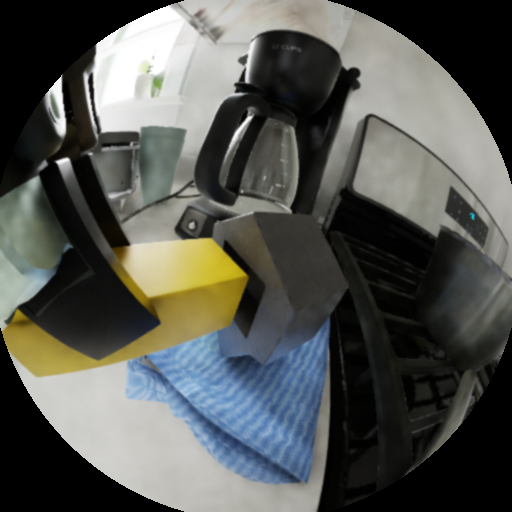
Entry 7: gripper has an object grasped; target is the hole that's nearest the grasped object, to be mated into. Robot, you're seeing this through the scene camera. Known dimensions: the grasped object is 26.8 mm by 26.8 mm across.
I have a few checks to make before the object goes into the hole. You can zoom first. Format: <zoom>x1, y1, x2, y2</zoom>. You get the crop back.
<zoom>70, 170, 310, 410</zoom>
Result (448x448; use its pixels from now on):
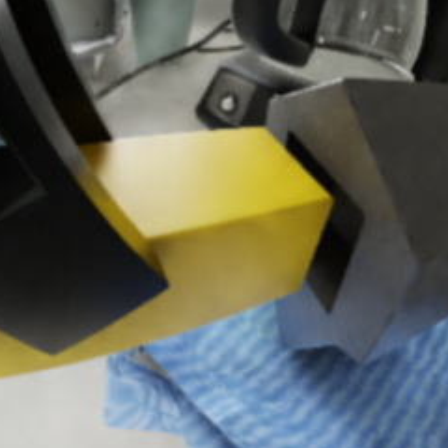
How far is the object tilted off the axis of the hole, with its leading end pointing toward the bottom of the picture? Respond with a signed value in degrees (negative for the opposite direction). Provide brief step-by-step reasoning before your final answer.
Leading end at (281, 208)
20 mm back along its center line: (195, 228)
If it were straight, that would be at (191, 224)
The difference has a component of 4.5 px toward the bottom of the picture
At about 5.18 px/mm, that's 4.5 / 5.18 = 0.9 mm
Its rear end leans asin(0.9 / 20) = 3° that way, so its leading end points toward the top of the picture
Final answer: -3
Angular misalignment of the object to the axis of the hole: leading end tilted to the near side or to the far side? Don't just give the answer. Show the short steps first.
If it were straight, the object would be seen about 68° from end-on
It's seen about 59° from end-on
Its rear end leans 68 - 59 = 9° to the near side, so its leading end points to the far side
Final answer: Far side
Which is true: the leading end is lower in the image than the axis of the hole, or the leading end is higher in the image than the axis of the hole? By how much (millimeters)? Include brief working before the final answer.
Leading end at (281, 208), hole at (307, 223)
Gap along the axis ≈ 5.9 mm
Pushed straight in, it lands at (305, 204)
Its miss has a component of 19.6 px toward the top of the picture
Scale that way ≈ 4.39 px/mm
Offset = 19.6 / 4.39 = 4.5 mm
Final answer: Higher, 4.5 mm
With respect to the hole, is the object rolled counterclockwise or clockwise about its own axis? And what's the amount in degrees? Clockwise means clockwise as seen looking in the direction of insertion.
Clockwise, 2 degrees
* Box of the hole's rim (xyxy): [273, 127, 366, 317]
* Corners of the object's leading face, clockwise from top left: (264, 124), (337, 198), (302, 290), (245, 214)
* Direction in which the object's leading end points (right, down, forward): [0.72, -0.11, 0.69]
